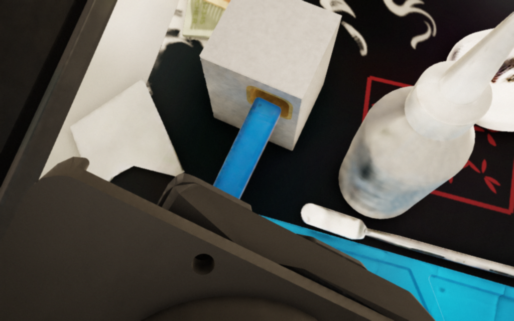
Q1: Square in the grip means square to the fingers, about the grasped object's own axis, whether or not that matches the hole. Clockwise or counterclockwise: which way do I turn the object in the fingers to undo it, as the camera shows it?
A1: clockwise
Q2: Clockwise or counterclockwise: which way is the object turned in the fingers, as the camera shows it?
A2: counterclockwise
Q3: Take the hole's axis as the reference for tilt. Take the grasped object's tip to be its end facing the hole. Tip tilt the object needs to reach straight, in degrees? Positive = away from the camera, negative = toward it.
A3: -6°
